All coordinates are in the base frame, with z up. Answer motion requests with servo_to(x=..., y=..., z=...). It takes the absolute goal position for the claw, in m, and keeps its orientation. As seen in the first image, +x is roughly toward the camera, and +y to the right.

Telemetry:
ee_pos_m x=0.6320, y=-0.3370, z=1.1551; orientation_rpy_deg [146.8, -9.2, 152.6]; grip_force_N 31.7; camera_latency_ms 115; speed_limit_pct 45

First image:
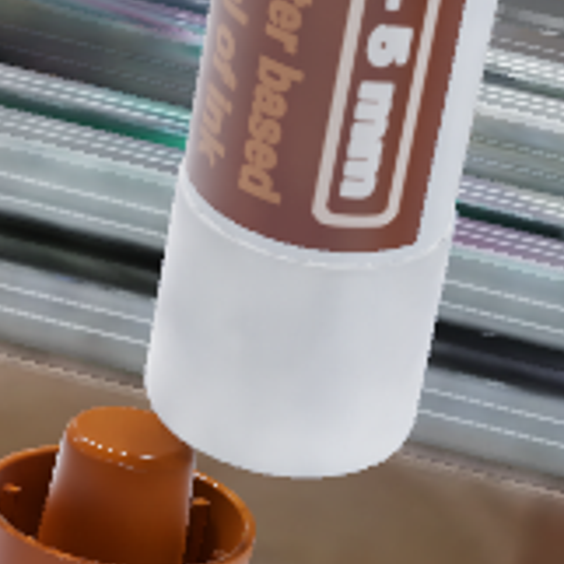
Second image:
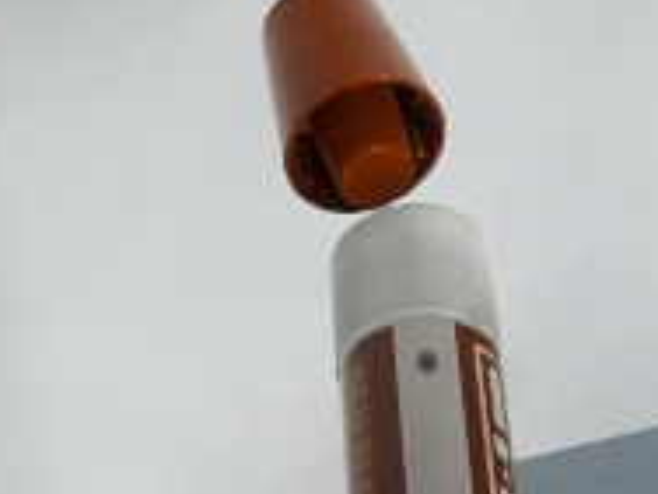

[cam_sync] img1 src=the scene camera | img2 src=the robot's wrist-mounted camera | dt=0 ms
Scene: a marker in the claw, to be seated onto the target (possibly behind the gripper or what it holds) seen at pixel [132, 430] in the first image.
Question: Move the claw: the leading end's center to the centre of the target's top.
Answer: servo_to(x=0.6315, y=-0.3461, z=1.1507)
